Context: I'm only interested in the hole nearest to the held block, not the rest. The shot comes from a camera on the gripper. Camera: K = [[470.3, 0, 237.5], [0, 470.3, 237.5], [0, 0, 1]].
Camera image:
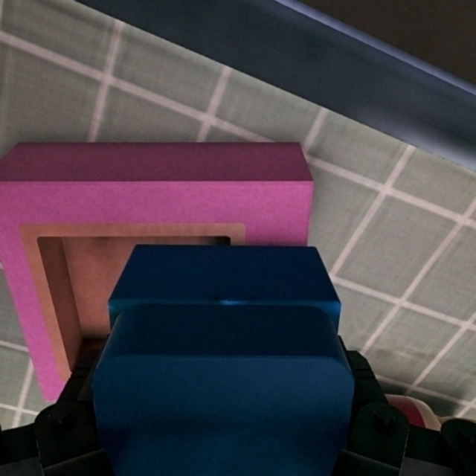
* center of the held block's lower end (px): (225, 323)
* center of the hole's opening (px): (143, 311)
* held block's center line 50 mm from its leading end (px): (223, 424)
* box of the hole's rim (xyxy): [35, 235, 230, 373]
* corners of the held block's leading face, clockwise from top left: (133, 243), (317, 246), (304, 393), (143, 392)
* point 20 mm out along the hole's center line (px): (134, 349)
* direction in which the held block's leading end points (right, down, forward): [-0.02, -0.37, 0.93]
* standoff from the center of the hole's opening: 6.3 mm
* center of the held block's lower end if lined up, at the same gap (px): (140, 322)
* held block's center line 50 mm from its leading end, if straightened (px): (224, 446)

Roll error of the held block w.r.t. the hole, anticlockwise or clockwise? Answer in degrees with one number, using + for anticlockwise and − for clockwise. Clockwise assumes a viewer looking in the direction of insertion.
-1

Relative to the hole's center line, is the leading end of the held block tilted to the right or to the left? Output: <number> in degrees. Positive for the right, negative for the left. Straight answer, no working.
+1

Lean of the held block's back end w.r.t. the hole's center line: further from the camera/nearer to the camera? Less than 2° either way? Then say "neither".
nearer

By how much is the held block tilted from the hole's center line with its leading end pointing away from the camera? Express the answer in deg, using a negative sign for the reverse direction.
+10

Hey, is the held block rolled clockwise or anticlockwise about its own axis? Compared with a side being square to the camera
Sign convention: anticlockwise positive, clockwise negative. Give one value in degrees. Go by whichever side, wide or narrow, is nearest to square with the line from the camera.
0

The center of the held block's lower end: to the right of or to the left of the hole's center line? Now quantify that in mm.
right, 30.6 mm
